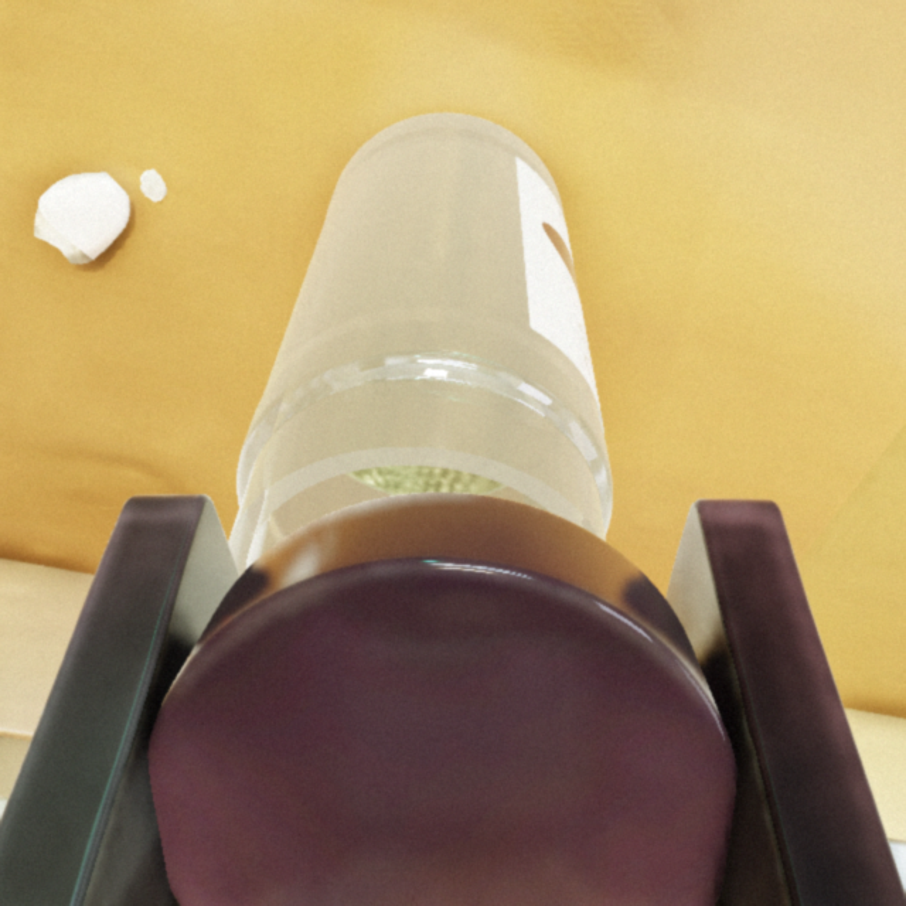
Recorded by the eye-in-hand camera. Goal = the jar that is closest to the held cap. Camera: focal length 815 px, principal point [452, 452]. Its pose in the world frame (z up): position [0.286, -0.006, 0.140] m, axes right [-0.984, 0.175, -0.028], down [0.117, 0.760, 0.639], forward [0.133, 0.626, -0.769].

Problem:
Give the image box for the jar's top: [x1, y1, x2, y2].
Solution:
[224, 446, 610, 704]
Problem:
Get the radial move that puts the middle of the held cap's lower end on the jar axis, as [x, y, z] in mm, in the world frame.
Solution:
[3.2, -0.9, 0.0]
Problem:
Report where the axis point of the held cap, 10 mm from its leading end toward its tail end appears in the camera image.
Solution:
[439, 811]
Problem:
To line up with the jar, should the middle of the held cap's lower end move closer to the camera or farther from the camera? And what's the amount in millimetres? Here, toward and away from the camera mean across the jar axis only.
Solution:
Closer, 0.2 mm
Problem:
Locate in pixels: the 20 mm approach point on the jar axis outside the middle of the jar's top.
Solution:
[402, 785]
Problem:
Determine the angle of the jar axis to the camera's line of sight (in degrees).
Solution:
50°
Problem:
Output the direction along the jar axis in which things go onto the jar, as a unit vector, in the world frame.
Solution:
[0.00, 0.00, -1.00]
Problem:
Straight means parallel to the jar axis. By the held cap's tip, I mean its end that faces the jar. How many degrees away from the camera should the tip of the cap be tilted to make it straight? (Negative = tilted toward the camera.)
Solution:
-20°
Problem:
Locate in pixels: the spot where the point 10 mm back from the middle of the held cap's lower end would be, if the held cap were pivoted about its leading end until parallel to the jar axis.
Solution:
[441, 841]
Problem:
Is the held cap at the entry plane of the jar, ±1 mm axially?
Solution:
No
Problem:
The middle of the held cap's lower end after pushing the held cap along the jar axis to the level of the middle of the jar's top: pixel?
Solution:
[450, 598]
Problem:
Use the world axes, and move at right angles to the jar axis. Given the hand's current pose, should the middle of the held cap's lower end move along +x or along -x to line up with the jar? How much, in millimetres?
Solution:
+x, 3.2 mm
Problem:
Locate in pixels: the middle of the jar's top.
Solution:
[417, 595]
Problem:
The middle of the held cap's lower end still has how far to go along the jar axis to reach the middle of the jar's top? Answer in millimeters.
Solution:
14.3 mm
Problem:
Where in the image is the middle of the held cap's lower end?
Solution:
[445, 725]
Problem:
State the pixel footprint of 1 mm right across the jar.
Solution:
10.0
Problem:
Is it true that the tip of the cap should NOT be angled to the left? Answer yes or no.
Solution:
no
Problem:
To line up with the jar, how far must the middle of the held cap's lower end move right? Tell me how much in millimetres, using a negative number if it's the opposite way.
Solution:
-3.3
